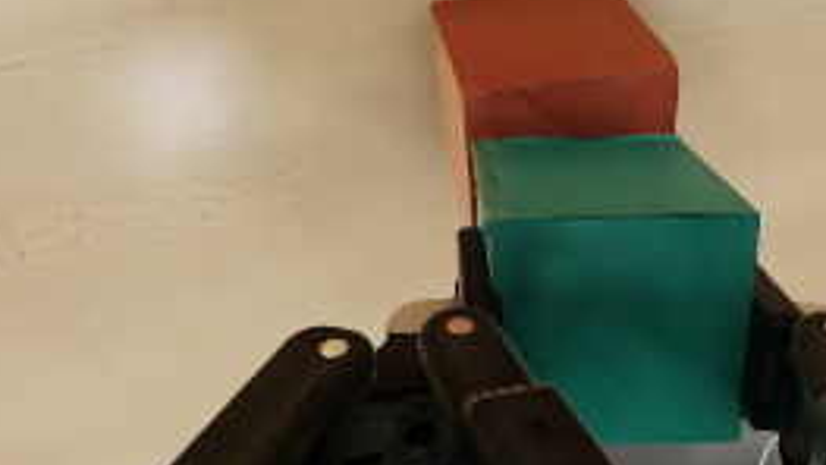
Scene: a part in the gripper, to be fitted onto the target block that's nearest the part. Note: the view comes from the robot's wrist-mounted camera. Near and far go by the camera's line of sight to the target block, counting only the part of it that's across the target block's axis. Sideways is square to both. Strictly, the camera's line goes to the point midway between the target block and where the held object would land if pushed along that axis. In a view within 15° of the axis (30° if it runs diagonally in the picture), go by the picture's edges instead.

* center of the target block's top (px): (572, 170)
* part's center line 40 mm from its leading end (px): (613, 319)
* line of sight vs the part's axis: 25 degrees
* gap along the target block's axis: 14.1 mm
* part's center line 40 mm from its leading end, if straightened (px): (636, 372)
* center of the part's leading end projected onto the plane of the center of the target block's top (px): (557, 193)

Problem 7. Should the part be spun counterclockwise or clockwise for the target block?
Counterclockwise

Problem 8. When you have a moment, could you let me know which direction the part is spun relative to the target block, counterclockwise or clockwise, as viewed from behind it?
Clockwise

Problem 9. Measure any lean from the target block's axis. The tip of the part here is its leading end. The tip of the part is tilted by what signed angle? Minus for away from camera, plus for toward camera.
-19°

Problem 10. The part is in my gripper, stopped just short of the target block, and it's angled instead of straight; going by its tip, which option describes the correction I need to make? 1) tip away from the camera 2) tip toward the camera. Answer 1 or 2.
2

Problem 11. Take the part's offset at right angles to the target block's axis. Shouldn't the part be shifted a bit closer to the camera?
Yes

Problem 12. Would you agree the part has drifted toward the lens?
No
